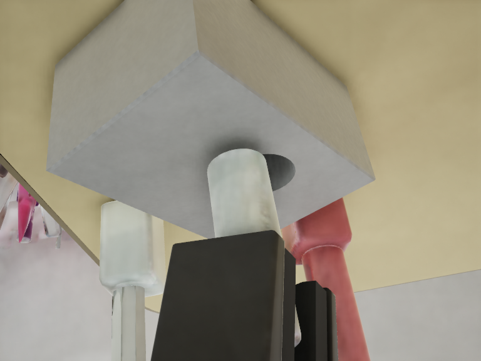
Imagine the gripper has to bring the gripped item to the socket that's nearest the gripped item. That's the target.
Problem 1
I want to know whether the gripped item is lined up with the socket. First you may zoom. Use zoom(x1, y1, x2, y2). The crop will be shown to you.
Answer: zoom(120, 50, 350, 280)
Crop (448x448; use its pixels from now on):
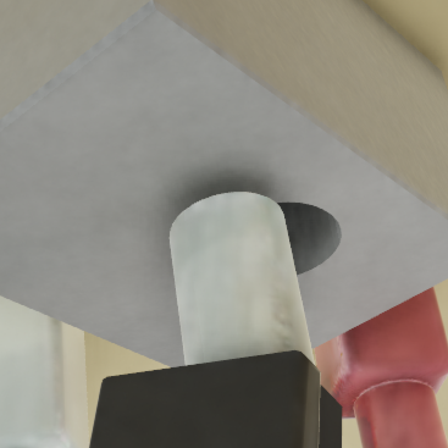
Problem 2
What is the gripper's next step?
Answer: Shift the gripped item 6.2 mm to the right and 11.5 mm away from the viewer. Then slide it straight in.
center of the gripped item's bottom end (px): (225, 219)
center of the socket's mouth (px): (276, 243)
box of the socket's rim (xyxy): [210, 202, 341, 280]
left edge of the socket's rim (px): (210, 253)
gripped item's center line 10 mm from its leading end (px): (237, 284)
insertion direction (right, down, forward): [-0.12, -0.82, 0.56]
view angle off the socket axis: 56 degrees
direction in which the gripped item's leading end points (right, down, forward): [-0.15, -0.81, 0.56]
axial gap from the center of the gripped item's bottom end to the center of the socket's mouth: 3.0 mm
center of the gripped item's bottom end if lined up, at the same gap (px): (279, 260)
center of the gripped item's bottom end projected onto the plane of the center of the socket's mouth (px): (222, 200)
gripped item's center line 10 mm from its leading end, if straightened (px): (235, 284)
